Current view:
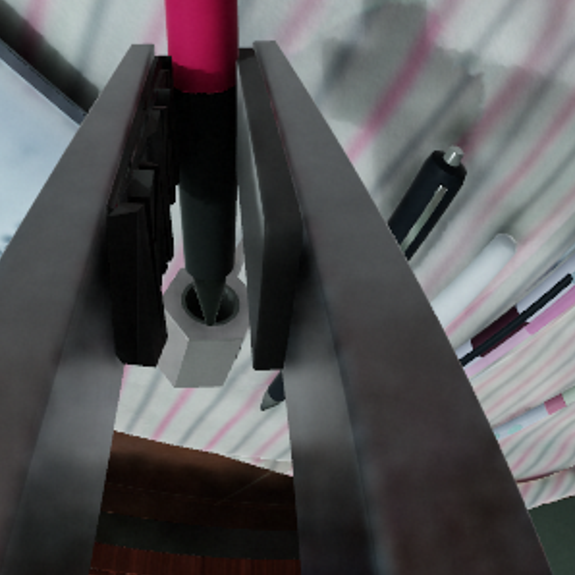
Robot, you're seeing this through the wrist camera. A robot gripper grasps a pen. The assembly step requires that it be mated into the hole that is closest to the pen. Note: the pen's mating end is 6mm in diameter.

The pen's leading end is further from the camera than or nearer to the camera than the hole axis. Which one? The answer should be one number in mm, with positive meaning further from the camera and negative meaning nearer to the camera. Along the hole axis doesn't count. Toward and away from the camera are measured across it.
-7.1

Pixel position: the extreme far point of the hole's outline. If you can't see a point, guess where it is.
(216, 283)

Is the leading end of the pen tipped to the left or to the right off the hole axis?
right

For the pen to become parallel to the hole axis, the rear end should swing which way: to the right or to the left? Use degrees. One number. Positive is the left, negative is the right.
-12.4

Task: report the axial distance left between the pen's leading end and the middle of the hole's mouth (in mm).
2.1 mm

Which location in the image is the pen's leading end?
(210, 322)

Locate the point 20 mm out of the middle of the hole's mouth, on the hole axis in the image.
(229, 240)

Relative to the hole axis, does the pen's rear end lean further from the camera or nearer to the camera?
further

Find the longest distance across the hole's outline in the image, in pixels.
51 px

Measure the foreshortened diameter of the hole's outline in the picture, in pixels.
39 px

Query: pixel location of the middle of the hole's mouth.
(210, 301)
